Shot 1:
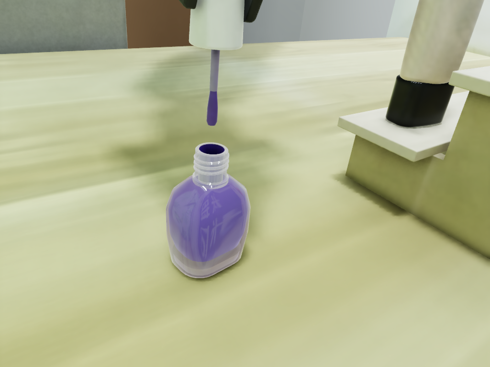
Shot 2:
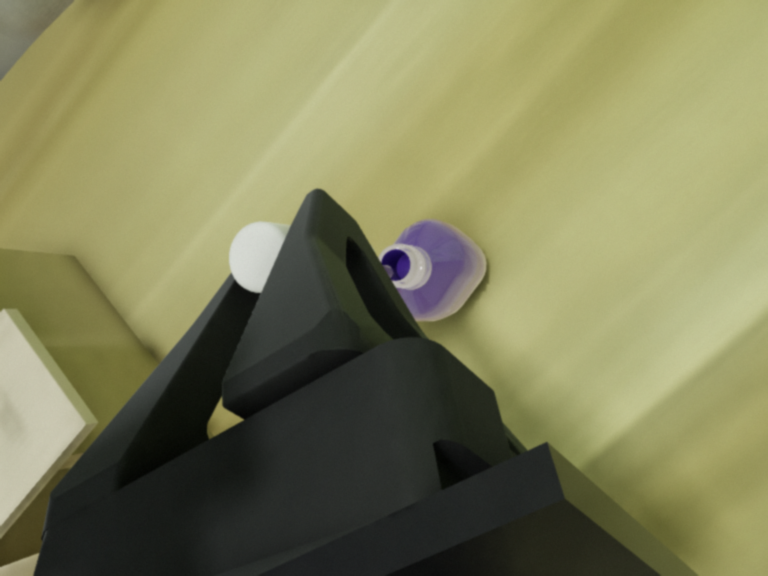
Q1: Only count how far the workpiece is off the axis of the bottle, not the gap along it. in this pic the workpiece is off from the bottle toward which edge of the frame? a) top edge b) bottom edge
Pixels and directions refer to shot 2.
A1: b
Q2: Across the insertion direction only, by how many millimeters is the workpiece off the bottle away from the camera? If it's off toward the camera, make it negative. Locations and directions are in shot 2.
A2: -1.6 mm
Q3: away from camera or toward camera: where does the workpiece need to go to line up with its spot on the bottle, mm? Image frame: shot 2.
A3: away from camera, 1.6 mm
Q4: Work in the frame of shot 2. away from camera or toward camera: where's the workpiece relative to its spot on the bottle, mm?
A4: toward camera, 1.6 mm
